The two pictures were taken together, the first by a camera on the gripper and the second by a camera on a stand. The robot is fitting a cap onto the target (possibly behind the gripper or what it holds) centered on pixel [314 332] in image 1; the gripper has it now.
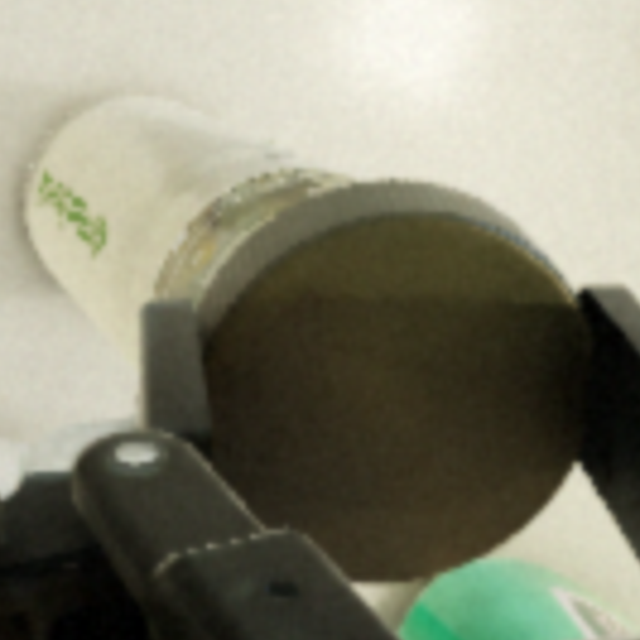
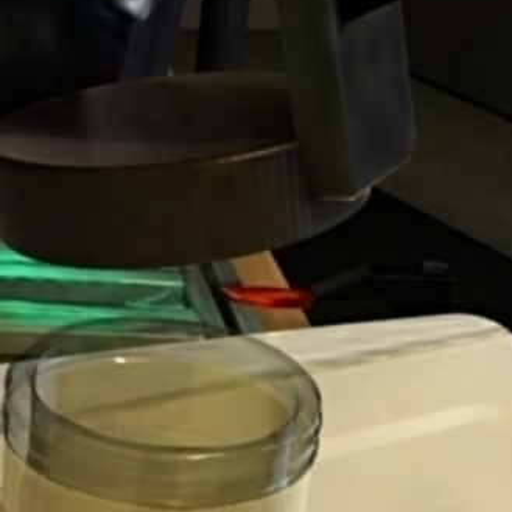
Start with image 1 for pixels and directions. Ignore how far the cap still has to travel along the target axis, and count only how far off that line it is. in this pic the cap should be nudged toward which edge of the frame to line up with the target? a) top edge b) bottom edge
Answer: b
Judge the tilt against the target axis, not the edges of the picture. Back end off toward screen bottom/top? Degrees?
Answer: Toward screen bottom, 6°
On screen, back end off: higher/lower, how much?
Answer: Lower, 6°
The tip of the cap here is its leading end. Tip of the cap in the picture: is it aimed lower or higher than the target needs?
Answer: higher
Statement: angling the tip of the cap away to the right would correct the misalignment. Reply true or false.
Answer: false
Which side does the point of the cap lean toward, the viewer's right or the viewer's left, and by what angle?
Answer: The viewer's right, 13°
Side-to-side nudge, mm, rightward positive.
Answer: 1.6 mm
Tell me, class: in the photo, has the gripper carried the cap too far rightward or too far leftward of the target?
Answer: It has carried it too far leftward.
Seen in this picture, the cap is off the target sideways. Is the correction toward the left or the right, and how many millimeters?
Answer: Toward the right, 1.6 mm
